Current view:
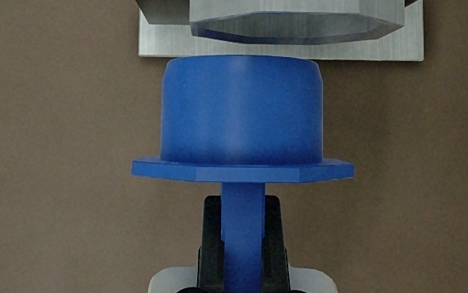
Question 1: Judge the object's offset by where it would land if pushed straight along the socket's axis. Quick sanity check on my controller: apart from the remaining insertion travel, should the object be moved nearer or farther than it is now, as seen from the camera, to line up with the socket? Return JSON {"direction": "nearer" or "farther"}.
{"direction": "nearer"}
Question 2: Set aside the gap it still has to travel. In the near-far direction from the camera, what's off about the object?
It's too far from the camera.
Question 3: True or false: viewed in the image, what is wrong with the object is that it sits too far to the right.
False
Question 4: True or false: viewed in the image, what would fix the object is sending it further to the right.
True
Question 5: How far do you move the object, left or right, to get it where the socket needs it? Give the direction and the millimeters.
14.4 mm right
